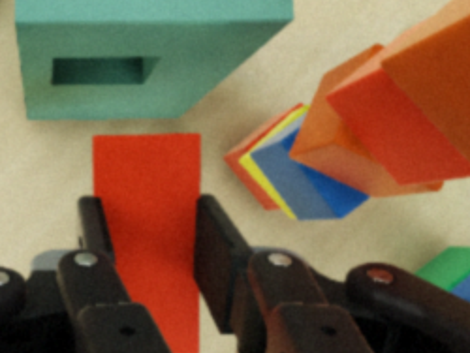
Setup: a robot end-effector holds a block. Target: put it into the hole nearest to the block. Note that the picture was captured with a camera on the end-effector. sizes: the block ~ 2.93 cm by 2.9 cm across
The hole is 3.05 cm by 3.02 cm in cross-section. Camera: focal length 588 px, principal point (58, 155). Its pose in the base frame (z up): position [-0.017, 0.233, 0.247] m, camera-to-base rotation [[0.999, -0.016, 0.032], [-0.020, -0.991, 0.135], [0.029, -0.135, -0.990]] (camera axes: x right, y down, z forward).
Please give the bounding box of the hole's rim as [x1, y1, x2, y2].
[51, 56, 162, 85]
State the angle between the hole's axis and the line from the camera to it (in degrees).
74°
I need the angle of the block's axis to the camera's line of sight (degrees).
71°
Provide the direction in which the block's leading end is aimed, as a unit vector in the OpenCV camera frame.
[0.00, -0.95, 0.32]
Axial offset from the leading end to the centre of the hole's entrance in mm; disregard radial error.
25 mm
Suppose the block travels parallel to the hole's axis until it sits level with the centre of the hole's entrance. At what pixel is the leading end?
(138, 69)
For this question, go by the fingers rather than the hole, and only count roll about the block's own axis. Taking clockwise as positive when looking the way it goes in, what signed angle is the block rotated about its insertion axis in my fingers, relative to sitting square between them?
-5°
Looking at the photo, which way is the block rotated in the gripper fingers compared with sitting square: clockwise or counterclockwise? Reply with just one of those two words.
counterclockwise
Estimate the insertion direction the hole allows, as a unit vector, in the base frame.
[0.00, 1.00, 0.00]
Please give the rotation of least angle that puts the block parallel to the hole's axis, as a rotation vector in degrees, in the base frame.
[11, 0, 1]
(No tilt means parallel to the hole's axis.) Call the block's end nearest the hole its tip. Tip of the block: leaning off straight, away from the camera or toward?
Away
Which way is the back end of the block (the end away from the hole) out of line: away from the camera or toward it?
Toward it
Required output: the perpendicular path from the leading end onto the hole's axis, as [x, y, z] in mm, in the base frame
[-10.8, 0.0, -2.5]
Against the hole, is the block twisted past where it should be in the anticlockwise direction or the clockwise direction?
anticlockwise
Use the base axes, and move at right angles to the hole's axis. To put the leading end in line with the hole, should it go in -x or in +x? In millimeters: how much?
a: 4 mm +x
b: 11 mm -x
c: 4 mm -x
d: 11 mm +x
b
